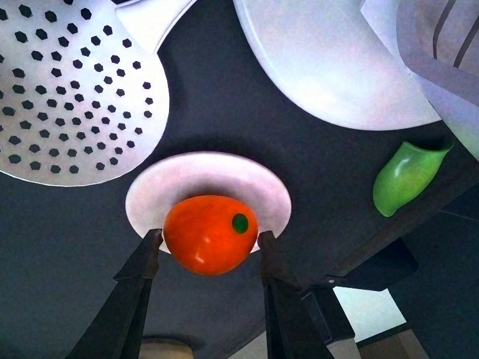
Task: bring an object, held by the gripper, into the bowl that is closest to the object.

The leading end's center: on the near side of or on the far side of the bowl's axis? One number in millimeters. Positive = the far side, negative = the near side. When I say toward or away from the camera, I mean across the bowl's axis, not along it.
3.6
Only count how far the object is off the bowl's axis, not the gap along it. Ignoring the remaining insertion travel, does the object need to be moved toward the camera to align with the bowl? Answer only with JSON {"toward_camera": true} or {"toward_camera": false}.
{"toward_camera": true}
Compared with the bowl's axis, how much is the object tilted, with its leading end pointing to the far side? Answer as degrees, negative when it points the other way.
1.4
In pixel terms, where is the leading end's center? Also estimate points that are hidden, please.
[211, 227]
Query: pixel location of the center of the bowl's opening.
[210, 220]
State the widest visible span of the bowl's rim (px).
150 px
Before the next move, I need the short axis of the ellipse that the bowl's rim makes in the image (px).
94 px
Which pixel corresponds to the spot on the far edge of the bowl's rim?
[209, 258]
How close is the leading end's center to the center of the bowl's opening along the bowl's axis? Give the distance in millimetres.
2.9 mm
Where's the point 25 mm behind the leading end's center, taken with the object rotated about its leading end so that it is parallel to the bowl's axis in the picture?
[210, 265]
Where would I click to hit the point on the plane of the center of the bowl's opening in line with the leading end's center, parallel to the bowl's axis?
[212, 224]
